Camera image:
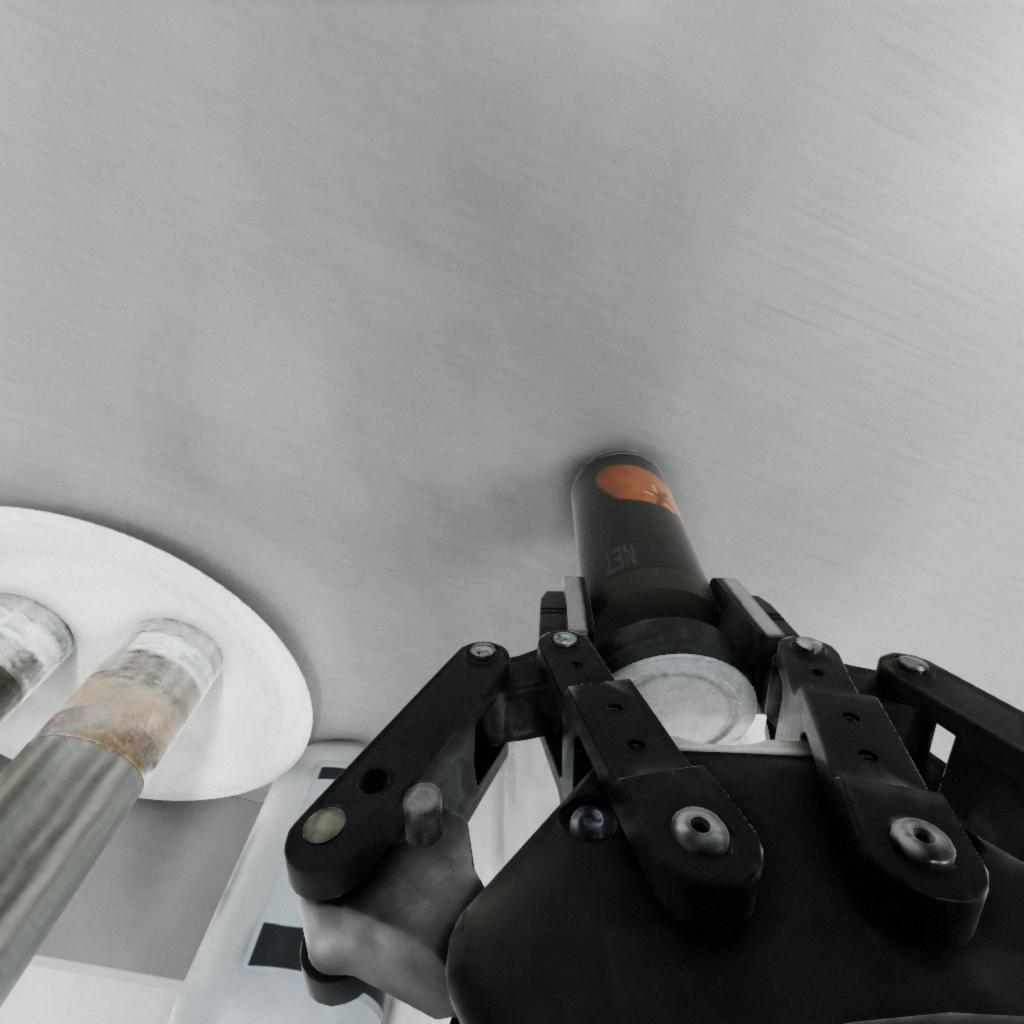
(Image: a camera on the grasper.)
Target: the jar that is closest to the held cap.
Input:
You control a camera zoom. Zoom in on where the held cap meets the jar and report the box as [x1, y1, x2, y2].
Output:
[520, 500, 760, 740]
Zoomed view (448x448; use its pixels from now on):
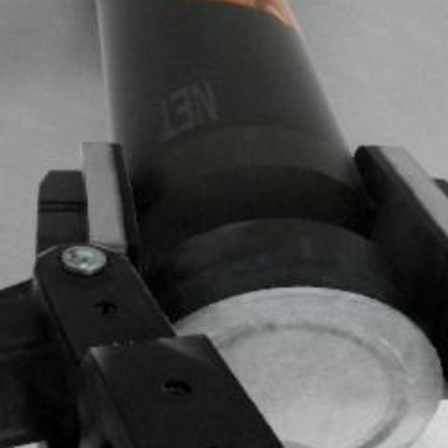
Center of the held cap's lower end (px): (264, 324)
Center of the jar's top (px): (253, 263)
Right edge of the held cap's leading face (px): (411, 298)
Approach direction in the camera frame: [0.04, -0.53, 0.85]
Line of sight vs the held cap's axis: 49.6°
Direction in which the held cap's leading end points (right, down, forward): [0.04, -0.52, 0.85]
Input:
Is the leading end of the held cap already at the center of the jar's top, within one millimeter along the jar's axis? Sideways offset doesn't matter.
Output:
No
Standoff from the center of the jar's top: 14.8 mm
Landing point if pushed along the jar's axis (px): (245, 249)
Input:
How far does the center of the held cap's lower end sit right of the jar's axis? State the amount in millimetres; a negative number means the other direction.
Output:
-0.6
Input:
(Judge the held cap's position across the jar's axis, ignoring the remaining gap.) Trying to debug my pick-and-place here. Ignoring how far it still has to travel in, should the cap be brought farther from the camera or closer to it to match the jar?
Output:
Farther
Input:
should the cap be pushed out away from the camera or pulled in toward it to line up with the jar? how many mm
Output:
pushed out away from the camera, 3.4 mm
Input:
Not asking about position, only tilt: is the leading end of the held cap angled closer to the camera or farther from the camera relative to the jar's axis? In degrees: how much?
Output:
Farther, 0.5°
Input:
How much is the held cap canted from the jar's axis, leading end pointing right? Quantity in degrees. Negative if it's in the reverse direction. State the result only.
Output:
-0.4
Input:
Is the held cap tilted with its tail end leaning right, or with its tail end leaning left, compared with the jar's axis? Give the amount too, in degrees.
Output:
Right, 0.4°
